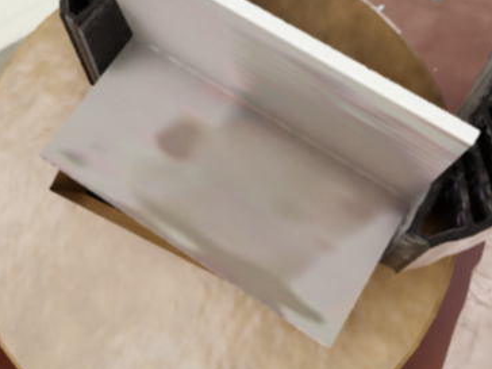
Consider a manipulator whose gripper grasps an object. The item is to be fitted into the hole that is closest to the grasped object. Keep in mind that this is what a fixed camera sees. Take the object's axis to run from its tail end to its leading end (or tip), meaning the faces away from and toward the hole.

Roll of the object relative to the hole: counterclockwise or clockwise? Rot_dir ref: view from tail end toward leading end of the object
clockwise
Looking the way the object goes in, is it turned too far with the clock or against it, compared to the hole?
With it
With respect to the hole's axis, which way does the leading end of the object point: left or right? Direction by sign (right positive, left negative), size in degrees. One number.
-3
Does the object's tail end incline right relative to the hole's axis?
yes
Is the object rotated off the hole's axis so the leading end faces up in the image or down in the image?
down
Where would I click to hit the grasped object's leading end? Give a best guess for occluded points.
[226, 175]
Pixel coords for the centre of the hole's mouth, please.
[206, 184]
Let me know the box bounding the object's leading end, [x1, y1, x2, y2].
[42, 31, 415, 348]
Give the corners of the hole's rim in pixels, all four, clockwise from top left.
[118, 60], [368, 178], [303, 321], [48, 189]
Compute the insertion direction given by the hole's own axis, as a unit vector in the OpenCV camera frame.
[0.06, 0.19, 0.98]
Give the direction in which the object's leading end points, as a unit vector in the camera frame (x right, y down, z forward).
[0.00, 0.34, 0.94]
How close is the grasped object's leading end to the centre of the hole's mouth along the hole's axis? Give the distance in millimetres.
Unclear from nearly end-on: probably 12 to 26 mm. A side view would settle it.
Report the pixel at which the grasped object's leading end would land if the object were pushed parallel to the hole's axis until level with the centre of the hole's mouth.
[242, 184]
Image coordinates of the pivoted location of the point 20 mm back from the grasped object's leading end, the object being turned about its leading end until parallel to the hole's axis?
[206, 165]
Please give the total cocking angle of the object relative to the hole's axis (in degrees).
10
